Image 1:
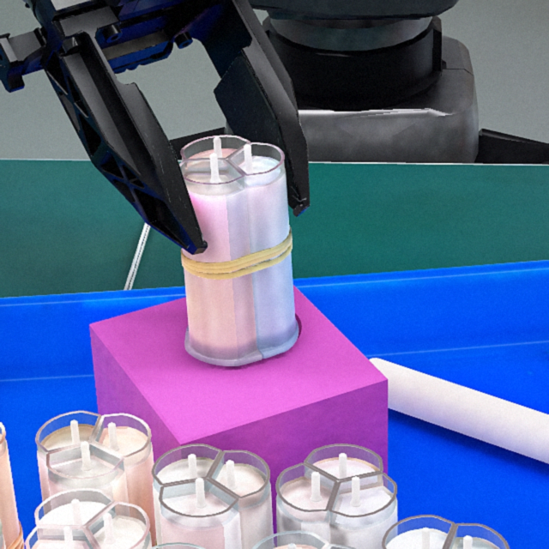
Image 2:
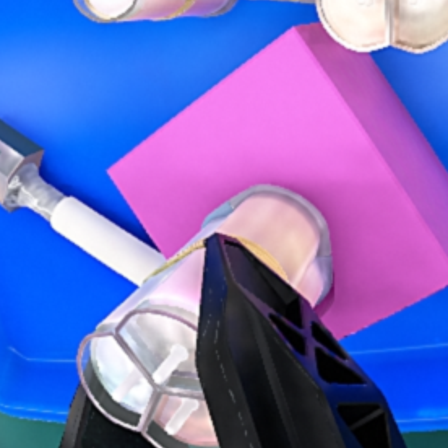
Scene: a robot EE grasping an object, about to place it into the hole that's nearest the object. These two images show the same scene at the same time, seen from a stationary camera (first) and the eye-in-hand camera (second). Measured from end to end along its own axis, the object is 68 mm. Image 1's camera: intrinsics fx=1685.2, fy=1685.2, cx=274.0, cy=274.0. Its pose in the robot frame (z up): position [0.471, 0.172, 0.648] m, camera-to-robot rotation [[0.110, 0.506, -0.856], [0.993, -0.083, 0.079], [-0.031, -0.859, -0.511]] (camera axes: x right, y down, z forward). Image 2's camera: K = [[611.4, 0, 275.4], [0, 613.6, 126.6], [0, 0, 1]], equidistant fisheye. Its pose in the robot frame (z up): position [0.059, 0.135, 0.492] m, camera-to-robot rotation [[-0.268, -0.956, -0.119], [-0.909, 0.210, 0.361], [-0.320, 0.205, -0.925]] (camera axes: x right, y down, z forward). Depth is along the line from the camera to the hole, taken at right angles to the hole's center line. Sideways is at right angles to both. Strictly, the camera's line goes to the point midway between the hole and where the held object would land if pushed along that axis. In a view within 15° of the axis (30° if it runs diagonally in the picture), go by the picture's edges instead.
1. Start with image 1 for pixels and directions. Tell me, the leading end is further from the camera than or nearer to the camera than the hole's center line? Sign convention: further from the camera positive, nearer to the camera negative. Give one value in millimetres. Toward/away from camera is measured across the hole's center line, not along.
-5
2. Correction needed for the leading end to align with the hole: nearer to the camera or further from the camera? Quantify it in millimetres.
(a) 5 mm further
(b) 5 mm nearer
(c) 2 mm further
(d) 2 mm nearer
a
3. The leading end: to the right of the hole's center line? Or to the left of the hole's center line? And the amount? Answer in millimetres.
1 mm left
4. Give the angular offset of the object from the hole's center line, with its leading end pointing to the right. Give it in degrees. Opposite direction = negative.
1
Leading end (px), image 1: (239, 334)
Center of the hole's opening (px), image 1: (242, 328)
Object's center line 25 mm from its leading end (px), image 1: (234, 268)
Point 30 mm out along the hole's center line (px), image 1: (238, 249)
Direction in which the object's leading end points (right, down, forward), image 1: [0.05, 0.86, 0.50]
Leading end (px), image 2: (267, 252)
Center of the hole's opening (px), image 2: (269, 268)
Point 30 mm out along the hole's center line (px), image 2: (226, 321)
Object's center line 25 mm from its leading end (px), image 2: (234, 295)
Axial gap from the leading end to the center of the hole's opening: 1 mm
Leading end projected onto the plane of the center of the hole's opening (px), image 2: (268, 251)
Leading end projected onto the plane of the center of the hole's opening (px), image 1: (239, 336)
